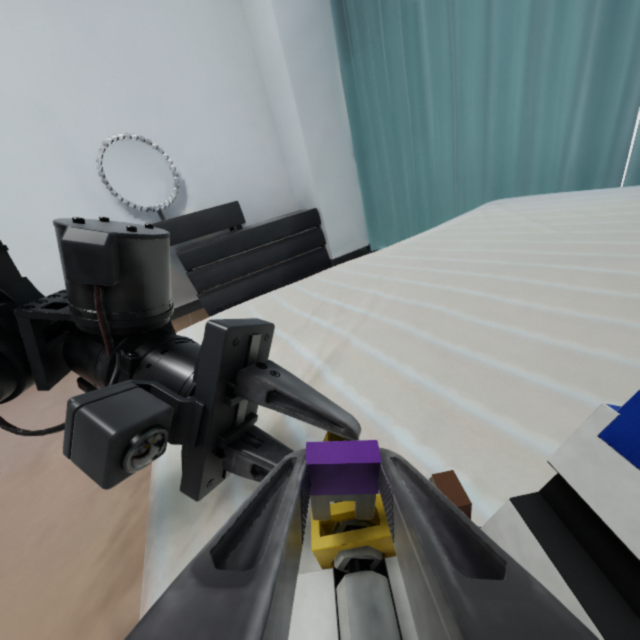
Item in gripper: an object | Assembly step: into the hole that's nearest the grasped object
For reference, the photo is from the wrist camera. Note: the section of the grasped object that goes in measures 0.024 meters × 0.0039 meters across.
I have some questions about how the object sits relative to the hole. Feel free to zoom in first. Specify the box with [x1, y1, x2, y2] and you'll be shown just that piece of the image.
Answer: [250, 380, 420, 550]
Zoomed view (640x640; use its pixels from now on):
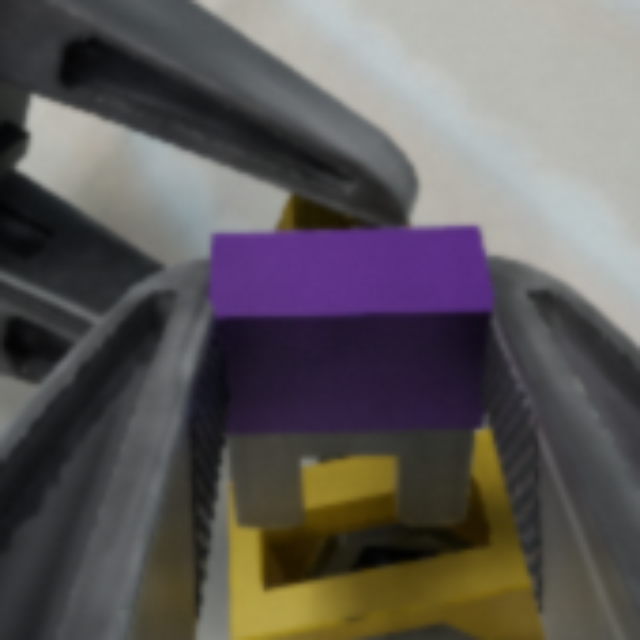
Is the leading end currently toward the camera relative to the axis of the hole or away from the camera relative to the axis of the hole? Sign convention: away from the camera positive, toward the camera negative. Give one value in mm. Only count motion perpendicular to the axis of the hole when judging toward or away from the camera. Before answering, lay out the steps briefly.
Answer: Leading end at (349, 517), hole at (371, 532)
Gap along the axis ≈ 3.2 mm
Pushed straight in, it lands at (355, 532)
Its miss has a component of 7.9 px away from the camera
Scale that way ≈ 10.56 px/mm
Offset = 7.9 / 10.56 = 0.7 mm
Final answer: 0.7
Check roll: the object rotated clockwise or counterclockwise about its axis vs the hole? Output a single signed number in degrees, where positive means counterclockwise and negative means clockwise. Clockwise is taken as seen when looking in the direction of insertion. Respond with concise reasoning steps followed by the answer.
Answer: Across its leading end, its midline runs from (244, 519) to (454, 515)
Matched to the hole, that would run from (244, 527) to (453, 507)
So it's rolled about 3° clockwise
Final answer: -3
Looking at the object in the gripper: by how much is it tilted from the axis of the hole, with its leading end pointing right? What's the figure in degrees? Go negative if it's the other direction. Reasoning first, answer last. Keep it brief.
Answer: Leading end at (349, 517)
30 mm back along its center line: (348, 354)
If it were straight, that would be at (284, 352)
The difference has a component of 59.7 px right
At about 11.01 px/mm, that's 59.7 / 11.01 = 5.4 mm
Its rear end leans asin(5.4 / 30) = 10° that way, so its leading end points left
Final answer: -10
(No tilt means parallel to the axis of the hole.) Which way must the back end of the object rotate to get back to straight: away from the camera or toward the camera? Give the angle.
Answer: Away from the camera, 5°
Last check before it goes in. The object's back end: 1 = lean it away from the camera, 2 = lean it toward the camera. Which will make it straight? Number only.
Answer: 1
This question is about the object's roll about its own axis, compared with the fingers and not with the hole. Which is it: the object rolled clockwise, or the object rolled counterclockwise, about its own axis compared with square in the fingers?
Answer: Counterclockwise
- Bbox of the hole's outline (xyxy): [259, 476, 491, 589]
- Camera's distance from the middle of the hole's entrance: 13.1 cm
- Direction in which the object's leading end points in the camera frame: [0.04, 0.88, 0.47]
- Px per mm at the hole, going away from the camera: 10.6
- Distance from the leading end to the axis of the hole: 1.8 mm
